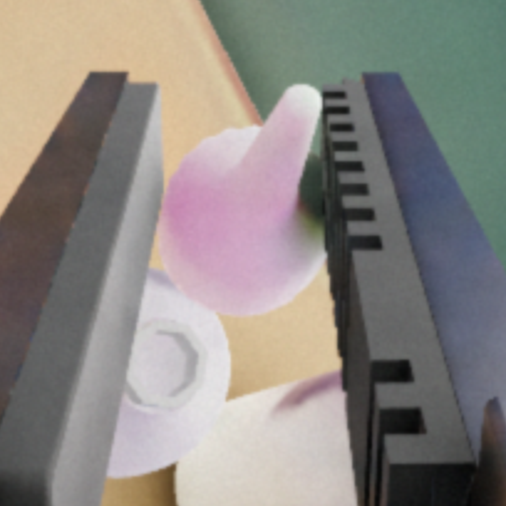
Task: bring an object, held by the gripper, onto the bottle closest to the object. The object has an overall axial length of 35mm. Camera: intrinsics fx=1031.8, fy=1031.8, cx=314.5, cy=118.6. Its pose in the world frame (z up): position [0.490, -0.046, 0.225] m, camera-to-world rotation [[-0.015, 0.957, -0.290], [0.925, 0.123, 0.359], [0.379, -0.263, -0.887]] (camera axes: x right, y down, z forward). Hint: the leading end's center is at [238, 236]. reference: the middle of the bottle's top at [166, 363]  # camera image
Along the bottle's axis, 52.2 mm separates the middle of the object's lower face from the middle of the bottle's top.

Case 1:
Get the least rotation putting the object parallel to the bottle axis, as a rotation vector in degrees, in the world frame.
[-12, 6, 0]

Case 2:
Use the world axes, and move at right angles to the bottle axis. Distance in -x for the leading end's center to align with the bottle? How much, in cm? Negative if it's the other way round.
-0.95

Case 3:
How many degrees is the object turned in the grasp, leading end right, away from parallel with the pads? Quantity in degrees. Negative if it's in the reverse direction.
-8

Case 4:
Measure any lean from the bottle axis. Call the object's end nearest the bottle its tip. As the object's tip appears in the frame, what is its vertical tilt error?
Tip tilted down

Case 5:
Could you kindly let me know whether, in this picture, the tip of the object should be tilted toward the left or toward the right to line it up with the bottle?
The tip should be tilted toward the left.

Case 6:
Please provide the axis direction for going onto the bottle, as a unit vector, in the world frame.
[0.00, 0.00, -1.00]

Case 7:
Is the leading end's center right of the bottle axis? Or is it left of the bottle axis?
Left

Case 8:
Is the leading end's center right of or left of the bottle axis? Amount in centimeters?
Left, 0.64 cm

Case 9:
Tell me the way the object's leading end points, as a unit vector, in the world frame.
[0.10, 0.20, -0.97]

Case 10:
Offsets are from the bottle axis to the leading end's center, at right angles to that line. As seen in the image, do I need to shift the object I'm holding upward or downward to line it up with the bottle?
downward

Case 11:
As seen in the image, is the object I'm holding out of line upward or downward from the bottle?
upward

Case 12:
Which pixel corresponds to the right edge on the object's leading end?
[320, 237]

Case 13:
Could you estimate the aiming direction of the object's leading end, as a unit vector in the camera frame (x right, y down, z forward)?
[-0.18, 0.38, 0.91]

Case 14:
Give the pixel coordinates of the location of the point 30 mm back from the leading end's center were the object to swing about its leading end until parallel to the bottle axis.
[364, 170]

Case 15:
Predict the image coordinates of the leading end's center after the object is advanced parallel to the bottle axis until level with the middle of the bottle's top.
[126, 294]

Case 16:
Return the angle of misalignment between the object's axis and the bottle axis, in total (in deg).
13°
